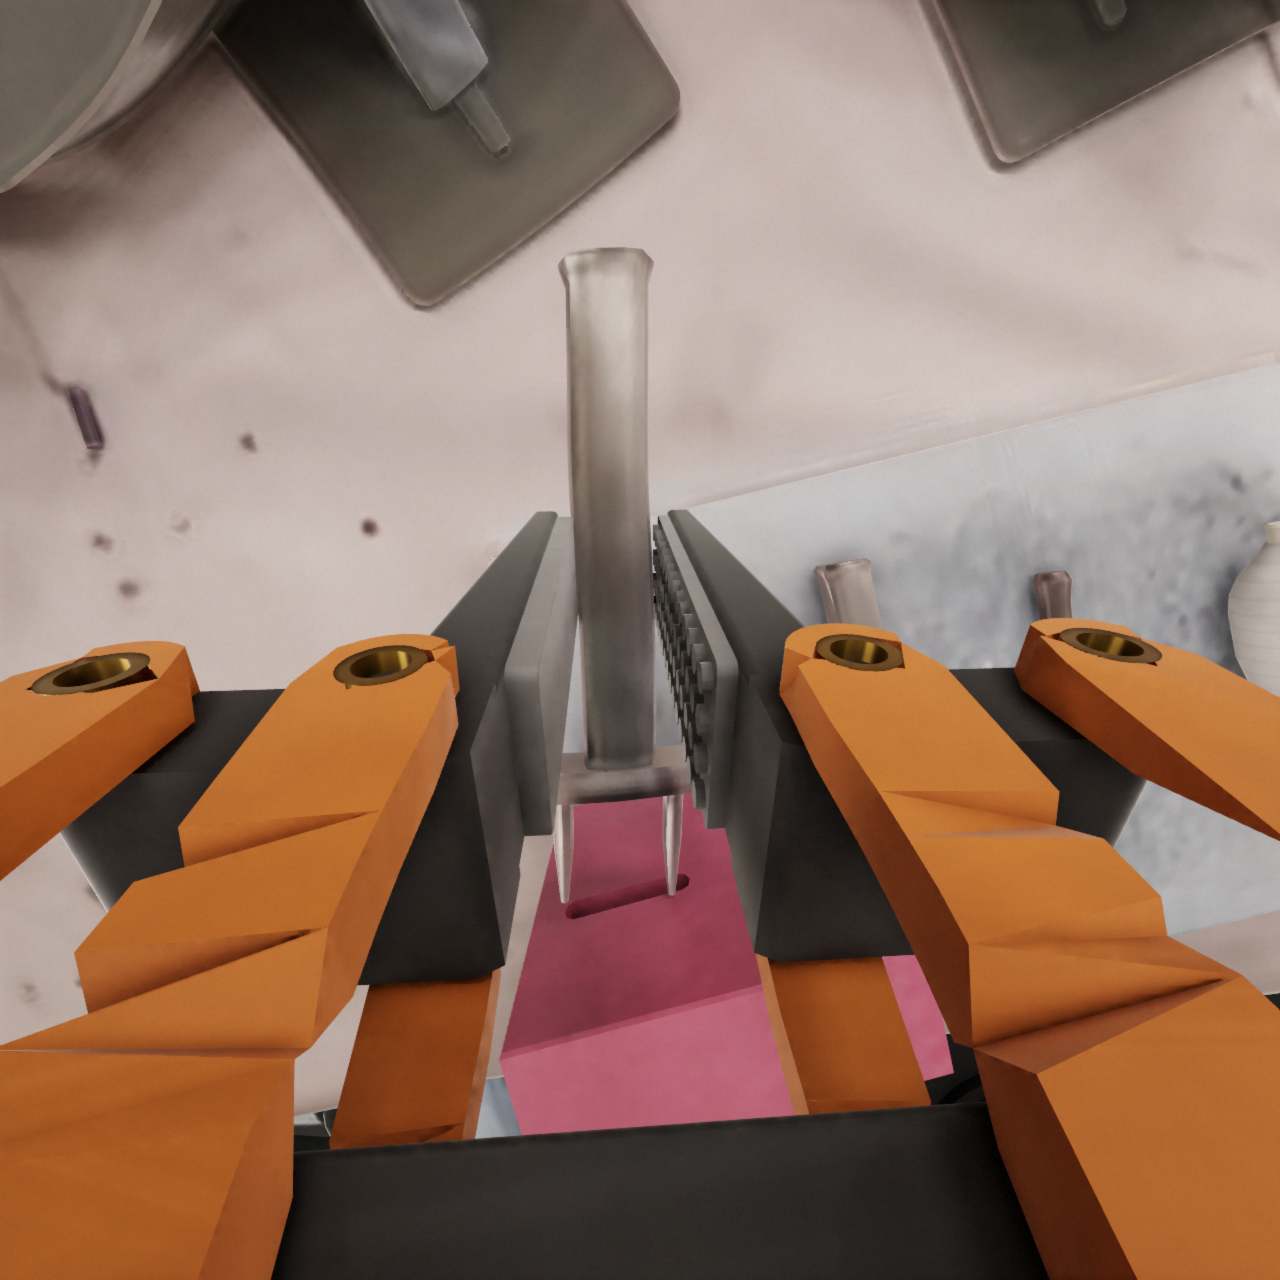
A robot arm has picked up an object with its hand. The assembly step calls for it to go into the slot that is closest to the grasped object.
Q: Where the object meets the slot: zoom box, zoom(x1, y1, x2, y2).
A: zoom(300, 410, 950, 1060)
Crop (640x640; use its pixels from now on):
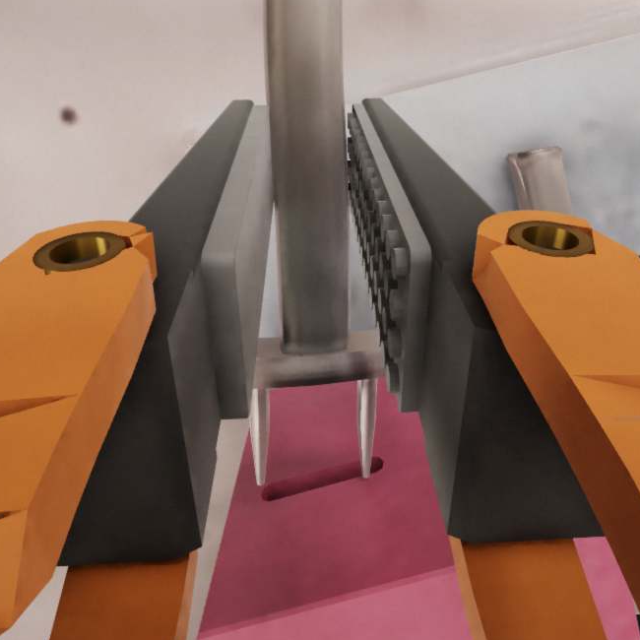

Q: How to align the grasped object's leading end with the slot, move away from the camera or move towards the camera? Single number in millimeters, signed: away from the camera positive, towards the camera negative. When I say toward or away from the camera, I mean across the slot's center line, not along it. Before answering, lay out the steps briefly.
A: Leading end at (313, 480), slot at (322, 478)
Gap along the axis ≈ 3.0 mm
Pushed straight in, it lands at (316, 491)
Its miss has a component of 10.8 px towards the camera
Scale that way ≈ 2.35 px/mm
Offset = 10.8 / 2.35 = 4.6 mm
So: 4.6

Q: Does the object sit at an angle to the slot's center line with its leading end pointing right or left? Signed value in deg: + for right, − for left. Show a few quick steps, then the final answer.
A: Leading end at (313, 480)
50 mm back along its center line: (306, 272)
If it were straight, that would be at (258, 274)
The difference has a component of 46.8 px right
At about 4.62 px/mm, that's 46.8 / 4.62 = 10.1 mm
Its back end leans asin(10.1 / 50) = 12° that way, so its leading end points left
So: -12

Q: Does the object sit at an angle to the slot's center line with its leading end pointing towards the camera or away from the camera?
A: away

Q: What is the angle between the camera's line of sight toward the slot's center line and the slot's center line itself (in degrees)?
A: 60

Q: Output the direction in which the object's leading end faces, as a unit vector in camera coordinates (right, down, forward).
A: [0.02, 0.98, 0.20]

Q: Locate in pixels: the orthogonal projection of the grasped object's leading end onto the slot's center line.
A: (319, 467)
